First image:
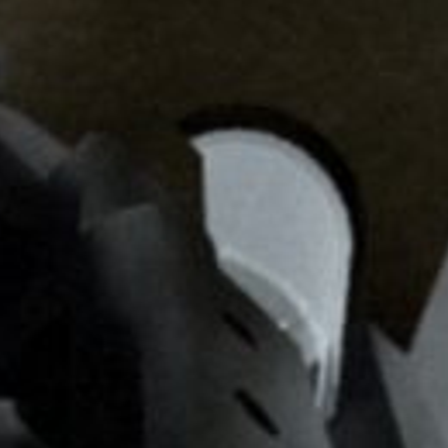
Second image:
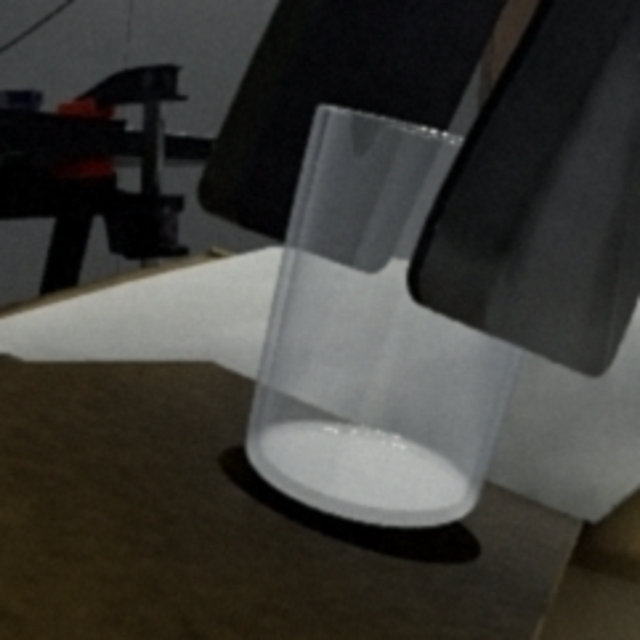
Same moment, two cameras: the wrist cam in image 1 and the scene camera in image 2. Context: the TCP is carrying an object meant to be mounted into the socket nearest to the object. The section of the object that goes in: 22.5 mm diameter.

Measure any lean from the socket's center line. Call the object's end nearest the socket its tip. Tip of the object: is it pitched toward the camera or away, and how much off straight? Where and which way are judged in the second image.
Away, 8°

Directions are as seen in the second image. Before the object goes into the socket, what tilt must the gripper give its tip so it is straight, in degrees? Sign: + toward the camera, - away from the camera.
+8°

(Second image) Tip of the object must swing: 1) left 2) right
1

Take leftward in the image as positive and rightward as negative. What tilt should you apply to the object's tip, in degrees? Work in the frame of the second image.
6°

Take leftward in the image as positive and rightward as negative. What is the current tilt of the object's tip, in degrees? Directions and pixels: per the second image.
-6°
